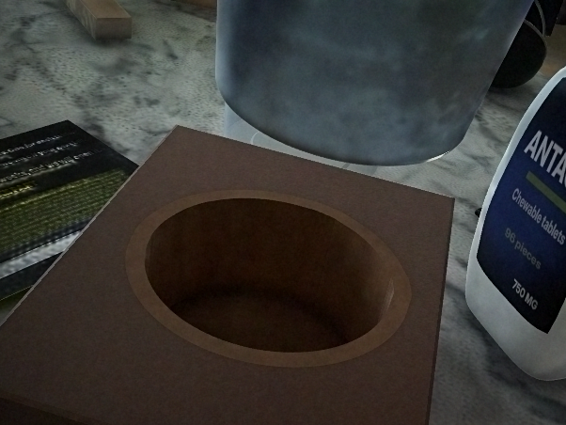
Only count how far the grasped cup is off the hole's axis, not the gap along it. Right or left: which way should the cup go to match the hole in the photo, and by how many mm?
Left, 10.0 mm
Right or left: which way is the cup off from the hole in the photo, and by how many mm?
Right, 10.0 mm
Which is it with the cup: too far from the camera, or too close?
Too close to the camera, 4.2 mm.
